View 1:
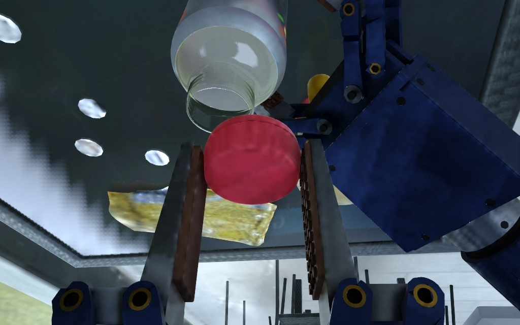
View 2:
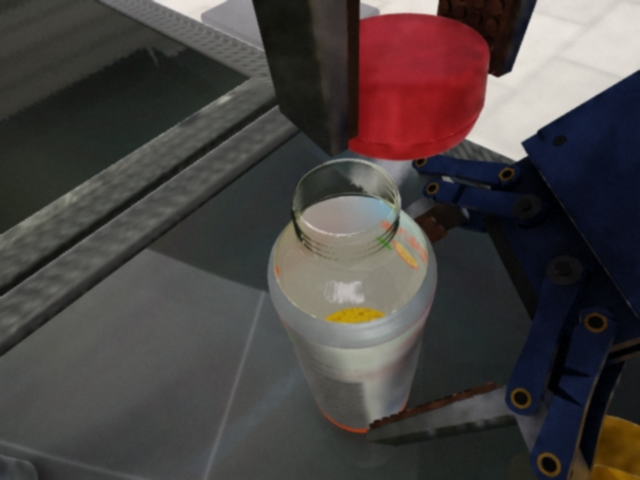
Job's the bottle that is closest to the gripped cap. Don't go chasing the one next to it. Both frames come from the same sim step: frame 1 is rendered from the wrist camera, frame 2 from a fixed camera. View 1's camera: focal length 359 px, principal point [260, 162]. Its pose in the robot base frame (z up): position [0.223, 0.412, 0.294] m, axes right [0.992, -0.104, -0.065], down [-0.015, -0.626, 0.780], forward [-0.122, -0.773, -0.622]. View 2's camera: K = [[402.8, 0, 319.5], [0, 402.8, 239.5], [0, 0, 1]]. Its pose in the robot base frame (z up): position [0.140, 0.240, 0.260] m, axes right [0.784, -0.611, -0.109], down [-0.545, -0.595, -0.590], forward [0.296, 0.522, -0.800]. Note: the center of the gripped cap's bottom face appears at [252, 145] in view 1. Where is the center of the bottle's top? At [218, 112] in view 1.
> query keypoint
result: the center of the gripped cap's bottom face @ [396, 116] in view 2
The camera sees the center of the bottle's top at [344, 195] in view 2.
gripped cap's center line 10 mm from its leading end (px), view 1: [252, 164]
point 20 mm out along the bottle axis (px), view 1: [212, 145]
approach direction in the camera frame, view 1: [0.07, -0.78, 0.62]
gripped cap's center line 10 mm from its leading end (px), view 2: [399, 78]
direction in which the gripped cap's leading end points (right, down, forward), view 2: [0.07, 0.64, 0.76]
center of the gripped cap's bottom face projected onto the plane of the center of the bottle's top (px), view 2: [393, 170]
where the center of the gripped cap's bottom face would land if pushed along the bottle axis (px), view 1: [255, 115]

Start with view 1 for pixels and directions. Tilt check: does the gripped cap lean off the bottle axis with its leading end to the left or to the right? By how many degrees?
3° left

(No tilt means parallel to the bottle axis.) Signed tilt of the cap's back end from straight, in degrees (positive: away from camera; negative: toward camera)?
-3°
